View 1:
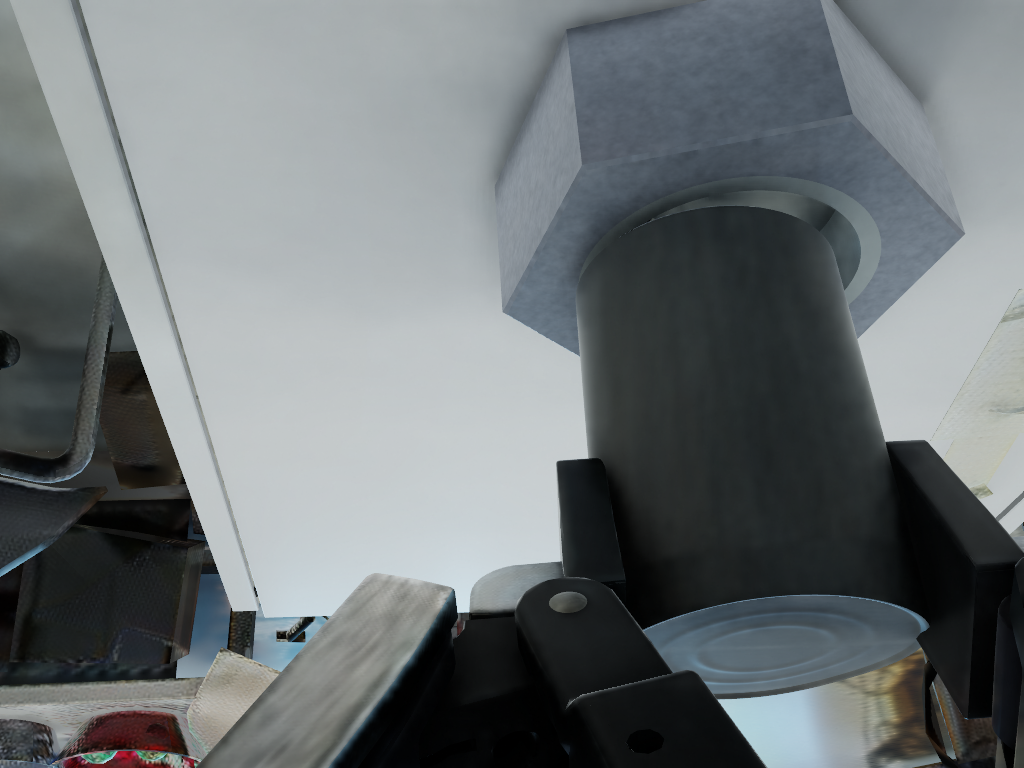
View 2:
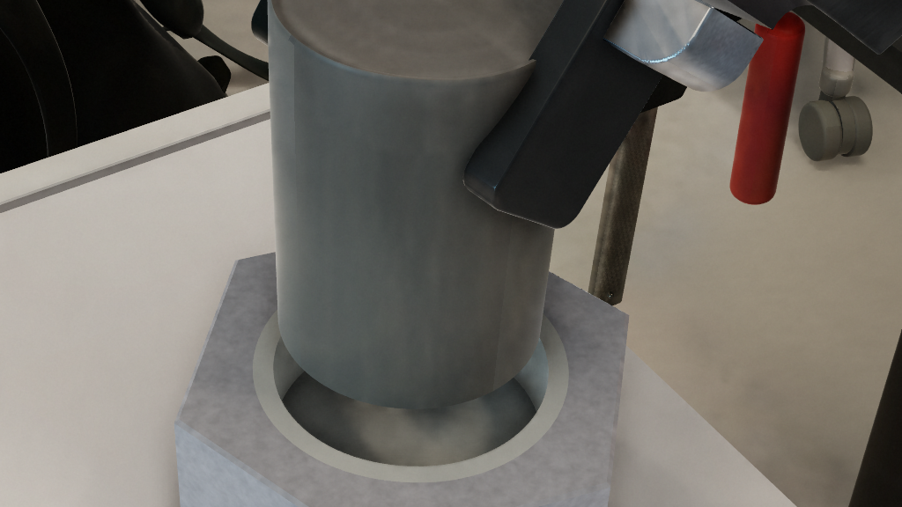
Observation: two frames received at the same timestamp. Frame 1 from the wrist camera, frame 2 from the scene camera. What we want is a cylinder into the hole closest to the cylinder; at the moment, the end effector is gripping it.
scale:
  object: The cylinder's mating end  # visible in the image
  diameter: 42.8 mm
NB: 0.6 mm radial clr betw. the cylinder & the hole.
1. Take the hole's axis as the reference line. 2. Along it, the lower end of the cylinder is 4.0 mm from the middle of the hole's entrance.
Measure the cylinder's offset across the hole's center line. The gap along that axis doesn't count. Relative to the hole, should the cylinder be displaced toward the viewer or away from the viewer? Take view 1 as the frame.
Away from the viewer
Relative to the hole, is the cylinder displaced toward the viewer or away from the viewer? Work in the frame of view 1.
Toward the viewer
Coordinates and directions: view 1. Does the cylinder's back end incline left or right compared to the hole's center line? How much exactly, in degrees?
0°
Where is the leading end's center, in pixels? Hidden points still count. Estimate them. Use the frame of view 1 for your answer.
(703, 285)
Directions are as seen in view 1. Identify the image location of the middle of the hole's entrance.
(727, 277)
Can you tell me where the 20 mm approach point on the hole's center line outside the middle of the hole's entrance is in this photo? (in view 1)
(746, 378)
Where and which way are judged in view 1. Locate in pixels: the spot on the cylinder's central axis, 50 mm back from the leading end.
(752, 570)
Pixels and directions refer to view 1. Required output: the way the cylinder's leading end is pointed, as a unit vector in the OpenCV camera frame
[-0.05, -0.85, 0.52]
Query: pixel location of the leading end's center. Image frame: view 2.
(409, 319)
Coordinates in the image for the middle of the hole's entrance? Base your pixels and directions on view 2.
(411, 364)
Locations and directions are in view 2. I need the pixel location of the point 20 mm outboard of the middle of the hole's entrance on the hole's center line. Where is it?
(416, 270)
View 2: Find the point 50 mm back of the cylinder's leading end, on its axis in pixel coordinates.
(423, 63)
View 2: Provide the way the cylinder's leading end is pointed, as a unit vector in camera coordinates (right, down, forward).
[-0.05, 0.76, 0.65]
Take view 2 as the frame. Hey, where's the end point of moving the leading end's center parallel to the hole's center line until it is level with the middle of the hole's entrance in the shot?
(408, 337)
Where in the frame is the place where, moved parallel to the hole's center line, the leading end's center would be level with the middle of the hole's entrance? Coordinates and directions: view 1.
(700, 266)
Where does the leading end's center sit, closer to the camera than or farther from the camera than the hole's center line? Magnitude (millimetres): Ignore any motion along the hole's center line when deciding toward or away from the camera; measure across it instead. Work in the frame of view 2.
Farther, 6.2 mm
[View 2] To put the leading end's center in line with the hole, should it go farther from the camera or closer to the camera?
Closer
